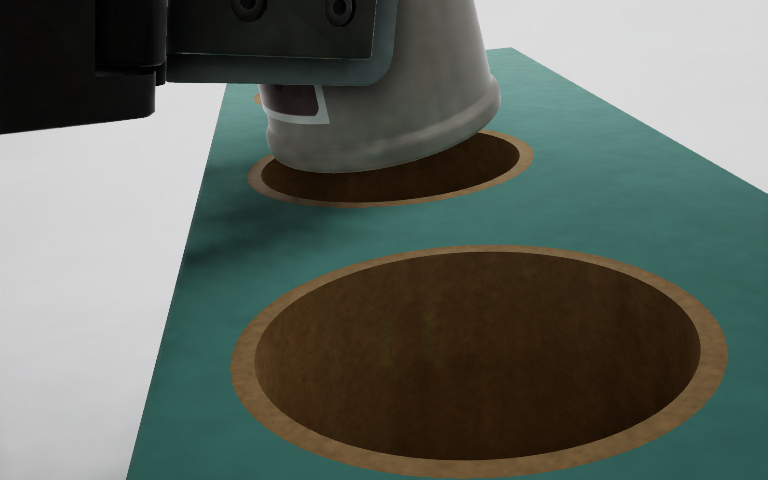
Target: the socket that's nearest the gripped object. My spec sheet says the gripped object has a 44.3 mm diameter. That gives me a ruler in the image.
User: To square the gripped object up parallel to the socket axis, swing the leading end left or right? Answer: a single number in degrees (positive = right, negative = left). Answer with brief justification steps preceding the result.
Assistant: Leading end at (384, 124)
10 mm back along its center line: (374, 73)
If it were straight, that would be at (380, 71)
The difference has a component of 6.4 px left
At about 5.45 px/mm, that's 6.4 / 5.45 = 1.2 mm
Its rear end leans asin(1.2 / 10) = 7° that way, so its leading end points right
Answer: -7

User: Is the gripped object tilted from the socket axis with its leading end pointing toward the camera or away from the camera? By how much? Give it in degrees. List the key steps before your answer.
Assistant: If it were straight, the gripped object would be seen about 77° from end-on
It's seen about 70° from end-on
Its rear end leans 77 - 70 = 7° toward the camera, so its leading end points away from the camera
Answer: 7 degrees away
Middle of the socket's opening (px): (389, 160)
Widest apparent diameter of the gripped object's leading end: 235 px
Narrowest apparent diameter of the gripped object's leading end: 81 px
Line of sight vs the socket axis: 74 degrees
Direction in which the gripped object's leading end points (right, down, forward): [0.20, 0.87, 0.45]
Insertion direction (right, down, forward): [0.08, 0.93, 0.35]
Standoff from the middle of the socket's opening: 6.9 mm
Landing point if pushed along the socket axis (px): (387, 160)
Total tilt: 9 degrees
